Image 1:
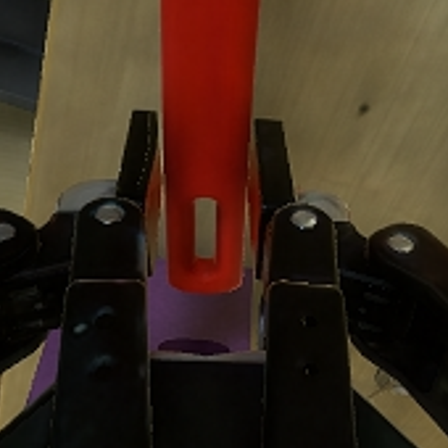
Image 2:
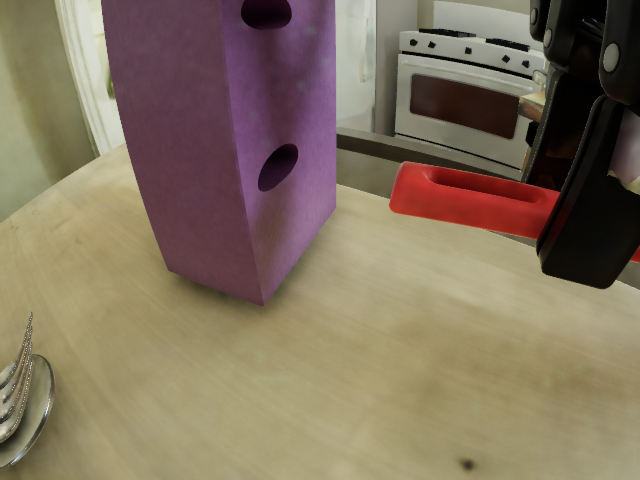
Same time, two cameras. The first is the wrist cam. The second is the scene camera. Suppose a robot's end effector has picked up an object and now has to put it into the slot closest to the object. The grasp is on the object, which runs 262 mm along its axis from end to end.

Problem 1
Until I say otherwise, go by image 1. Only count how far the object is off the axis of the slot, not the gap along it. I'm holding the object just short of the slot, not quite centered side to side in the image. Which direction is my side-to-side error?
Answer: Rightward.
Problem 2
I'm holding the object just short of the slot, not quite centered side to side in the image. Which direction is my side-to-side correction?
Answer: Leftward.
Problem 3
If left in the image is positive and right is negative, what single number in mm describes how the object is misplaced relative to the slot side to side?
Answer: -0.8 mm
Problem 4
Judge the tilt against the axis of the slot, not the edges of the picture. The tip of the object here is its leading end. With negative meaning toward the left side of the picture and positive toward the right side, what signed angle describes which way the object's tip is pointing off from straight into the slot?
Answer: +3°
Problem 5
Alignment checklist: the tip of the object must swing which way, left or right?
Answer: left
